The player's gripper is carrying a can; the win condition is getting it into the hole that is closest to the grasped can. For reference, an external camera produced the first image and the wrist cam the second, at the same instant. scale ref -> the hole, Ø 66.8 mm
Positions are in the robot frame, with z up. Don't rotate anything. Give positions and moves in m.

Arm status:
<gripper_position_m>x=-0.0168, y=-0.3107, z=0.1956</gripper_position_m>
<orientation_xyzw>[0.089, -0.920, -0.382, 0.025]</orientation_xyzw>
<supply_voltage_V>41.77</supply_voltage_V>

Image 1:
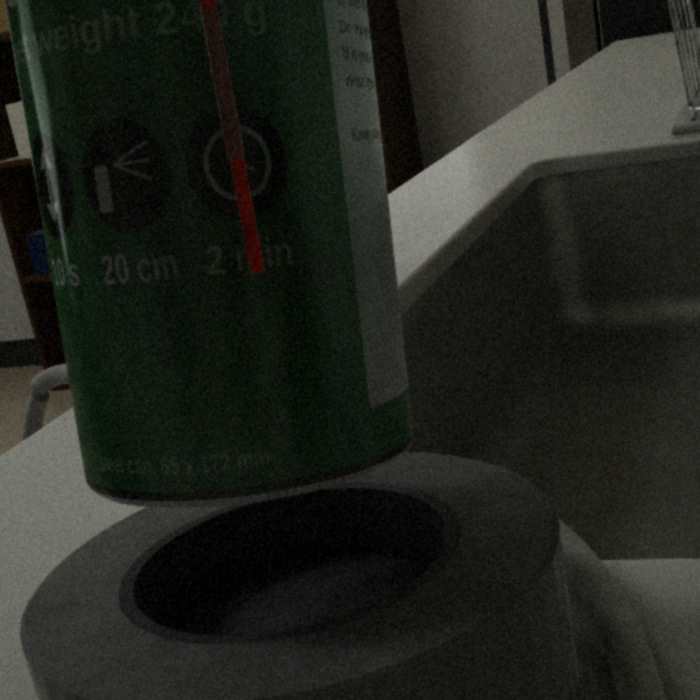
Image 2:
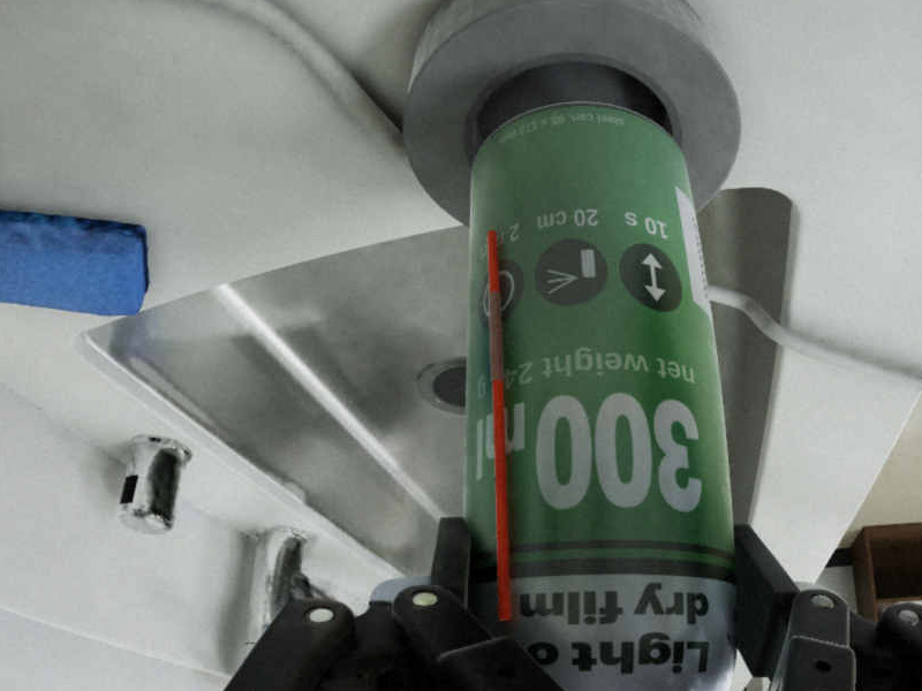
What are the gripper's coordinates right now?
x=-0.0168, y=-0.3107, z=0.1956
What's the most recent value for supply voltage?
41.77 V
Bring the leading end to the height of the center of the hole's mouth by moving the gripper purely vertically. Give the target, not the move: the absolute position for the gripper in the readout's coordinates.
x=-0.0168, y=-0.3107, z=0.1733
